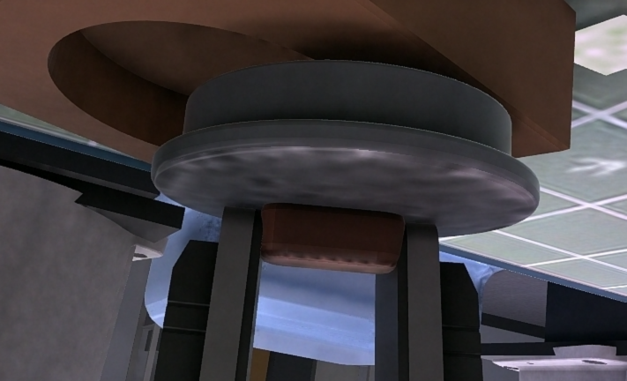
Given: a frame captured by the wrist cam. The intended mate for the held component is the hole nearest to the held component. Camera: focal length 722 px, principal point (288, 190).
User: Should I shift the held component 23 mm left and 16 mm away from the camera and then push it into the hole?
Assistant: Not yet. Tilt the held component's rear end 4° left and 3° towards the camera, pivoting on its leading end. Then make that move, and guide it straight in.
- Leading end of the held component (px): (345, 124)
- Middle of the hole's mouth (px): (215, 108)
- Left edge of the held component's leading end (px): (186, 107)
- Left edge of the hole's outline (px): (51, 79)
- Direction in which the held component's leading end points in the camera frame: [0.09, -0.97, 0.23]
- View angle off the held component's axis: 71°
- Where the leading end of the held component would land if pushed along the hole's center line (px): (349, 95)
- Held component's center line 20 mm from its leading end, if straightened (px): (328, 242)
